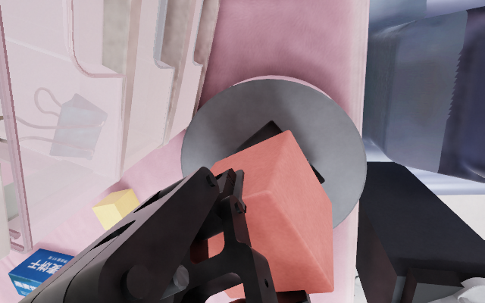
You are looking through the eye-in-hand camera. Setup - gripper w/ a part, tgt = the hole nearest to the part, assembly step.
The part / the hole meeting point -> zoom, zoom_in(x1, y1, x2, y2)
zoom_in(170, 33, 440, 303)
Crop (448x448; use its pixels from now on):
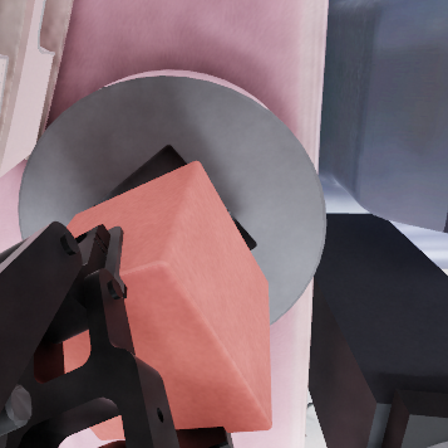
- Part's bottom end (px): (167, 247)
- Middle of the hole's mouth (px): (160, 234)
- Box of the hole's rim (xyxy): [70, 142, 258, 311]
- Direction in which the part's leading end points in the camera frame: [0.30, -0.47, 0.83]
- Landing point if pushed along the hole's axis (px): (171, 220)
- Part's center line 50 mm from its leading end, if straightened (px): (157, 315)
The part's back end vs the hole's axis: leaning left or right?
Left
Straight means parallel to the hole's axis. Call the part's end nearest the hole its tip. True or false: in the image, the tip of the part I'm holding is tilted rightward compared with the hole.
True
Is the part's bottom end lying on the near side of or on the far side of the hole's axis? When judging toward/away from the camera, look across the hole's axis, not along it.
Near side
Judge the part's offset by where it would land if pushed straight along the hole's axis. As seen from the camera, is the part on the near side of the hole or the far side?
near
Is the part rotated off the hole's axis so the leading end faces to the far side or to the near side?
Near side
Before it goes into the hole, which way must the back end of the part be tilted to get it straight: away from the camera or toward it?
The back end must be tilted 8° toward the camera.
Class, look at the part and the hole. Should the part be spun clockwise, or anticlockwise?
anticlockwise
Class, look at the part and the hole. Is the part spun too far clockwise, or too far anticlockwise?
clockwise
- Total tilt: 10 degrees
